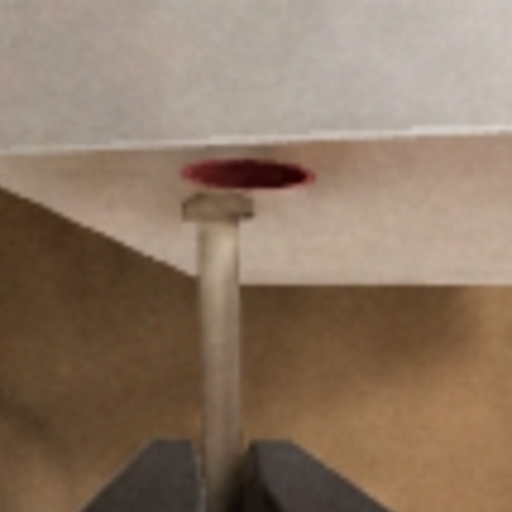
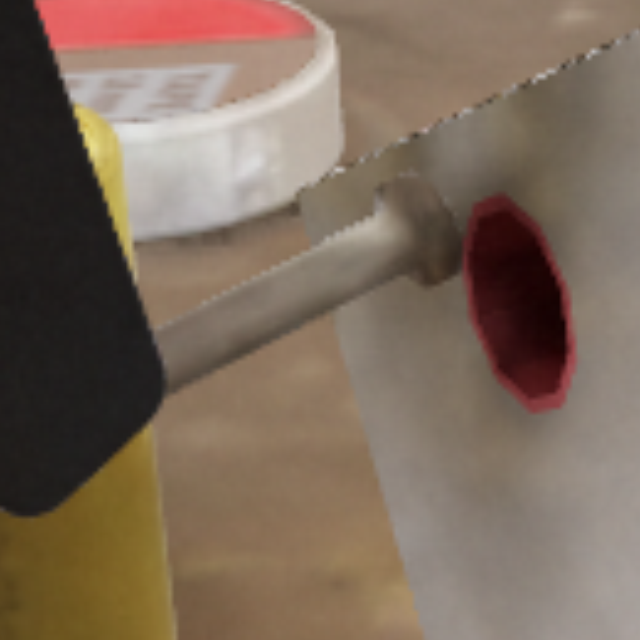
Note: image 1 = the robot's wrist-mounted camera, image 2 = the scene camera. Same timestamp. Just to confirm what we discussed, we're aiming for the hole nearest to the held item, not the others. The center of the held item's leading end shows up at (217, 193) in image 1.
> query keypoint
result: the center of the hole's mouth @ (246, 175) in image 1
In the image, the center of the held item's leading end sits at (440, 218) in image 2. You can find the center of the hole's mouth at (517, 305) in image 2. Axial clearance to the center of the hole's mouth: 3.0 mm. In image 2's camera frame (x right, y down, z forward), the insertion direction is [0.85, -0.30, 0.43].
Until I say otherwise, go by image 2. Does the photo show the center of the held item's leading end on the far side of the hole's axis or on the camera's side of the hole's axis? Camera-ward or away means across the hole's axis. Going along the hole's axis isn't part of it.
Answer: Far side
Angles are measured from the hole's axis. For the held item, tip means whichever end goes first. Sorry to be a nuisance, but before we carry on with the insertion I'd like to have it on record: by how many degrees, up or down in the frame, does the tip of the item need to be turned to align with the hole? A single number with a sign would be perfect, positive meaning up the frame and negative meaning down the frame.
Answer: -11°
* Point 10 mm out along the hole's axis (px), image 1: (242, 281)
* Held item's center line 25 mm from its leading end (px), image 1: (221, 473)
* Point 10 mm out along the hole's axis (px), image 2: (368, 346)
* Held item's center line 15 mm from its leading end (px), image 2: (228, 327)
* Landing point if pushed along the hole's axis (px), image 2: (483, 207)
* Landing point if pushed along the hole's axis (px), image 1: (219, 160)
